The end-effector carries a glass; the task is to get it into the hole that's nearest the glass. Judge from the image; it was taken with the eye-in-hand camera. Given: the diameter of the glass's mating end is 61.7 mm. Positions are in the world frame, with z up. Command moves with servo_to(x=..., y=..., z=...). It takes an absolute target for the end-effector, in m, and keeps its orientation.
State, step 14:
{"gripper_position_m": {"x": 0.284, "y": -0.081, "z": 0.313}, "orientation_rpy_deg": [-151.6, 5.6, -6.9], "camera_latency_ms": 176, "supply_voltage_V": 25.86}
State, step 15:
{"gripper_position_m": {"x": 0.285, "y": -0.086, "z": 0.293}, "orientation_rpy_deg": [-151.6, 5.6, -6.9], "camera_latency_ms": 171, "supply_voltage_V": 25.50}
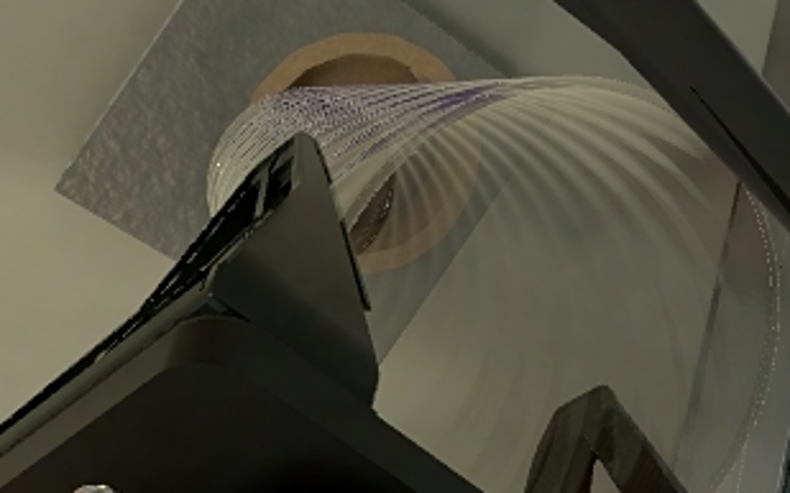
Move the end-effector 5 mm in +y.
servo_to(x=0.285, y=-0.081, z=0.293)
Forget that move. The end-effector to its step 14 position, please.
servo_to(x=0.284, y=-0.081, z=0.313)
